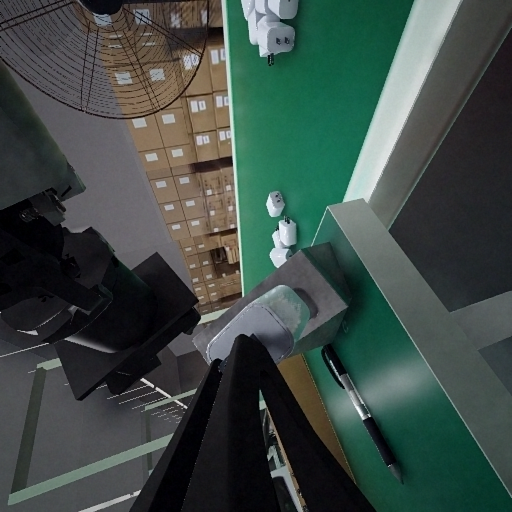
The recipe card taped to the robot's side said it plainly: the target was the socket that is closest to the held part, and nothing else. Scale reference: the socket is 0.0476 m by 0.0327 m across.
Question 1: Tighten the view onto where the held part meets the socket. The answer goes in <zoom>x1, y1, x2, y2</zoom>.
<zoom>180, 210, 360, 390</zoom>
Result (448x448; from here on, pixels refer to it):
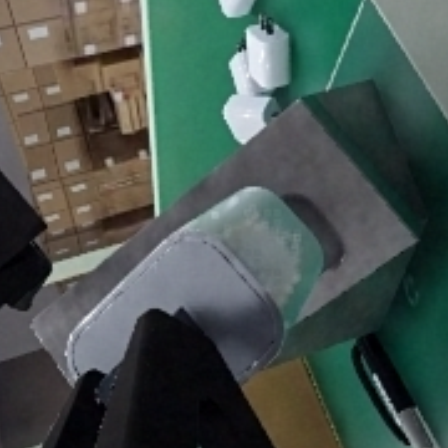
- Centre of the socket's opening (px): x=276, y=255
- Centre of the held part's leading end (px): x=235, y=270
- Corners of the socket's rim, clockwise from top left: x=202, y=255, x=297, y=182, x=356, y=255, x=256, y=325
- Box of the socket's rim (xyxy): [202, 182, 356, 325]
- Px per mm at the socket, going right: 2.7
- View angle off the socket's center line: 21°
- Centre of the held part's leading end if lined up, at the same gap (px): x=207, y=349
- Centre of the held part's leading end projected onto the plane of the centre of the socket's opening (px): x=296, y=201

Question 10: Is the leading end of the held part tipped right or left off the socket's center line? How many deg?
Right, 1°

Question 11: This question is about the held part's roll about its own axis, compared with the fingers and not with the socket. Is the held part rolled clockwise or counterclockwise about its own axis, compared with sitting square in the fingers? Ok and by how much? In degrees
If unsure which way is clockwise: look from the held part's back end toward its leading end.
Counterclockwise, 6°

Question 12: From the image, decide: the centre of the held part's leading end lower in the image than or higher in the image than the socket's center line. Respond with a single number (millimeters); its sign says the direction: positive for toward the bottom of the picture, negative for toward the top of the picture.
-20.8

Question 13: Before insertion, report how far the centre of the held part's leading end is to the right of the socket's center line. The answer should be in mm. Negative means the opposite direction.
7.1

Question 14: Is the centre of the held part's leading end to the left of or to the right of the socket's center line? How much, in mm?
Right, 7.1 mm

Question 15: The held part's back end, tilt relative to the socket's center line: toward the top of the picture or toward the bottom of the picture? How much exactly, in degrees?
0°

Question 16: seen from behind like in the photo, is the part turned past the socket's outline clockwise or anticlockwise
anticlockwise
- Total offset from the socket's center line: 22.0 mm
